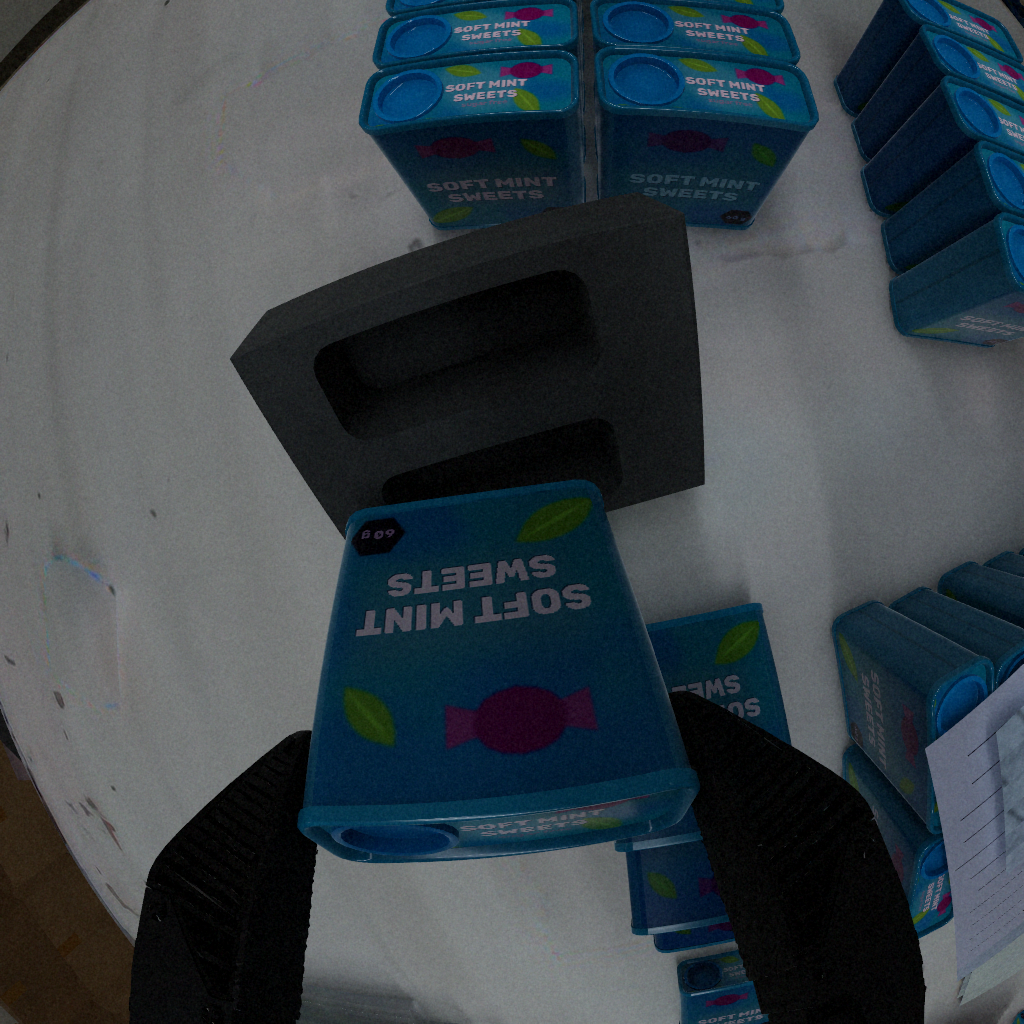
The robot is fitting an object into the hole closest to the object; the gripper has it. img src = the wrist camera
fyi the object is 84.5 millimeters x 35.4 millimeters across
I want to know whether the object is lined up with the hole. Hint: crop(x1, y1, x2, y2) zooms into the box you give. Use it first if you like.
crop(210, 300, 800, 890)
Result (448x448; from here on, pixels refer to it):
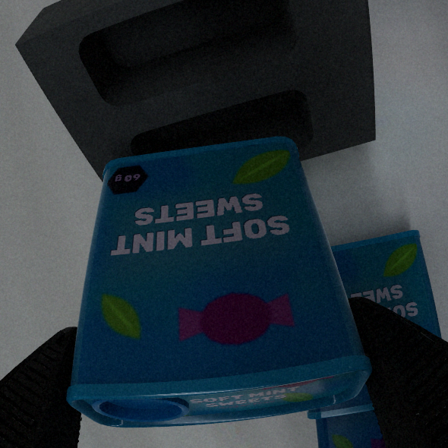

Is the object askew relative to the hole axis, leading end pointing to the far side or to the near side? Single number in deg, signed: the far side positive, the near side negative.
4

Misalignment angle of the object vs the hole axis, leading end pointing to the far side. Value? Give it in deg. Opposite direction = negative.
4

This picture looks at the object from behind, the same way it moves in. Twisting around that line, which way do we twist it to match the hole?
Counterclockwise.

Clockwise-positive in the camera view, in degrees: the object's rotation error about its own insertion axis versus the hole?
10°

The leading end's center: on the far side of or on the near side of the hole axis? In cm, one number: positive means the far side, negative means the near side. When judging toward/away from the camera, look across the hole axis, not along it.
0.25

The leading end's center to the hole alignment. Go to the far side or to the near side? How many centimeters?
Near side, 0.25 cm

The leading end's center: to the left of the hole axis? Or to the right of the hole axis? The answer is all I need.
Left

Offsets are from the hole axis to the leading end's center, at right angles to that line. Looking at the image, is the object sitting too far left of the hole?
Yes

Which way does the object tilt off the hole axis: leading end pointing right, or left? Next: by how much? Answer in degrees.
Right, 1°

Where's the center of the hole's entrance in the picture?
[223, 141]

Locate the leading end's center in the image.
[202, 179]

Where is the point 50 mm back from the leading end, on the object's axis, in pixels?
[209, 272]

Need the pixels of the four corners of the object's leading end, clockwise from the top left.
[98, 161], [297, 133], [296, 194], [121, 217]

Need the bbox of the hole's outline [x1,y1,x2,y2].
[124, 85, 315, 189]

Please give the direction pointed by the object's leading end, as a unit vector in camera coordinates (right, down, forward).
[-0.10, -0.63, 0.77]

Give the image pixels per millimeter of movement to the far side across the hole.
1.6

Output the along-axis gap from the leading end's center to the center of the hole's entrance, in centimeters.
2.07 cm

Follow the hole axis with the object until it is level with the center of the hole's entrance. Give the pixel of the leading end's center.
[199, 148]

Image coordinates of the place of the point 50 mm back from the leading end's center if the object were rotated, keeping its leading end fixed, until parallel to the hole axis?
[211, 277]
